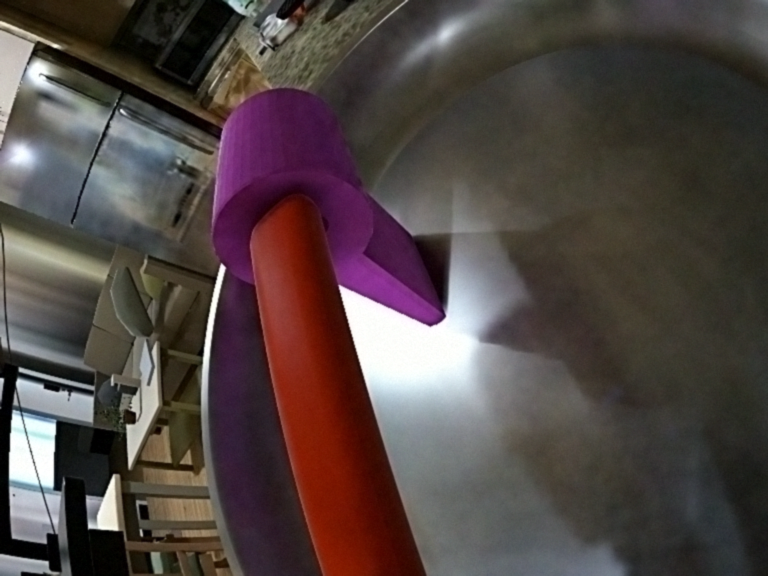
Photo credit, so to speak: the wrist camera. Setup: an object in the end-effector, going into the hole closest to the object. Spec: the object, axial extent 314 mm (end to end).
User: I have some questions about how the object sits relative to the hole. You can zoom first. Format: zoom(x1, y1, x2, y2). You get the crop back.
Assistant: zoom(70, 60, 430, 420)
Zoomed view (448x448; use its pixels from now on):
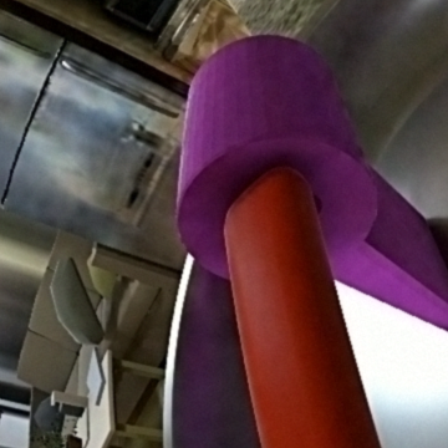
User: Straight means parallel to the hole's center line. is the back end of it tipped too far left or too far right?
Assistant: right
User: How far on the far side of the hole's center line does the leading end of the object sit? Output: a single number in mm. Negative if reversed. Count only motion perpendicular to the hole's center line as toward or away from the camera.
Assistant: -9.6
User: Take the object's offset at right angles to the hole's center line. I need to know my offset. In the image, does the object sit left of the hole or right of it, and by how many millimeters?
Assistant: Left of it, 2.1 mm
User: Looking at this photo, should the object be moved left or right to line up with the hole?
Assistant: It should be moved right.
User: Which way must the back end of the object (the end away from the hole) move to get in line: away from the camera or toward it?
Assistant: Toward it
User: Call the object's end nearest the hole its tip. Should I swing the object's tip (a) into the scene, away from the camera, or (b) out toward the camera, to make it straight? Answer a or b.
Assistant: a
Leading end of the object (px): [262, 187]
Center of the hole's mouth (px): [279, 221]
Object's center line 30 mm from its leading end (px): [292, 335]
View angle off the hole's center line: 45 deg
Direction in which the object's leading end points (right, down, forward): [-0.30, -0.79, 0.54]
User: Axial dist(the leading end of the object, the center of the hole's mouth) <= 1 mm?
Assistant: Yes
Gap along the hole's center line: 0.6 mm
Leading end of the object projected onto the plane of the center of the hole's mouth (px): [262, 185]
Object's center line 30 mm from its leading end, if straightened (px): [283, 333]
